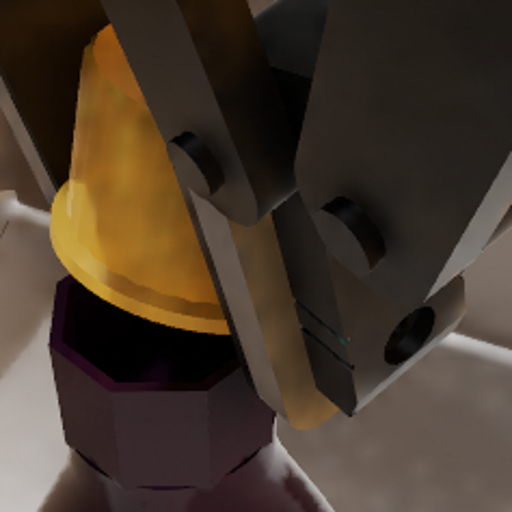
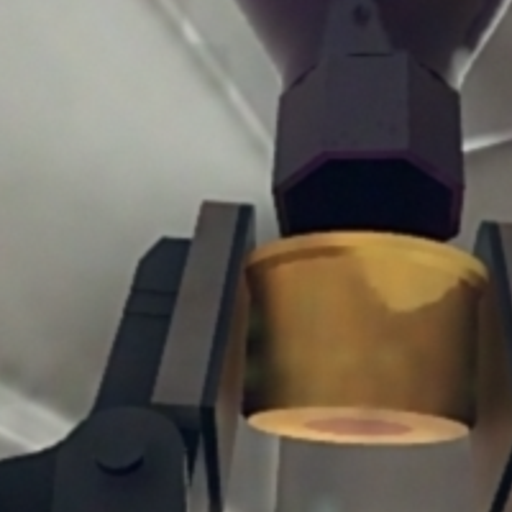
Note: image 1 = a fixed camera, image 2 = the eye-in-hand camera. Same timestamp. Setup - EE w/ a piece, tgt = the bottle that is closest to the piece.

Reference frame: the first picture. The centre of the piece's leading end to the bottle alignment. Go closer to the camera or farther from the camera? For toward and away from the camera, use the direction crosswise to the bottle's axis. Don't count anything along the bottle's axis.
Closer
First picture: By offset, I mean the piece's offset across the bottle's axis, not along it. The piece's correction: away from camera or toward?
Toward the camera.
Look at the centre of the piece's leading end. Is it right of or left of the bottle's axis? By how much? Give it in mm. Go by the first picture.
4.9 mm right
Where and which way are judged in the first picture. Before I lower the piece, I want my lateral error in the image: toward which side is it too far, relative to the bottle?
The right.
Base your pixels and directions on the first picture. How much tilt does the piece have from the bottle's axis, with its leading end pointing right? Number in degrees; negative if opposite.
-12
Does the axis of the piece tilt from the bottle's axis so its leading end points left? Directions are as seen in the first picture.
Yes
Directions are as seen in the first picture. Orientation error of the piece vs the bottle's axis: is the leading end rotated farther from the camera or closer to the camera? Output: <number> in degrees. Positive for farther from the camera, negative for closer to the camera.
-8
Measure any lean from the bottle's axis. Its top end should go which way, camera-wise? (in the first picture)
Toward the camera.
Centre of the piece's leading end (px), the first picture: [202, 243]
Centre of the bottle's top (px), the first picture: [161, 311]
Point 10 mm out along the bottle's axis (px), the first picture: [156, 240]
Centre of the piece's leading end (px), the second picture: [364, 279]
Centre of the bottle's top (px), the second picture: [368, 213]
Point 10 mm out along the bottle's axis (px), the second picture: [367, 277]
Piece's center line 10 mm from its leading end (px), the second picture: [361, 351]
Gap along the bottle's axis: 6.4 mm
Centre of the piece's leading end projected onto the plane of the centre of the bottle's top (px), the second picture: [364, 239]
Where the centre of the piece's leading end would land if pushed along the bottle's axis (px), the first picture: [204, 287]
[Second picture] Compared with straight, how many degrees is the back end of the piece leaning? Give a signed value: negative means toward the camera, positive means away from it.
+14°
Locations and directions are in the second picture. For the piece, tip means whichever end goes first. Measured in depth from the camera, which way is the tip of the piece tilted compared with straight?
Toward the camera
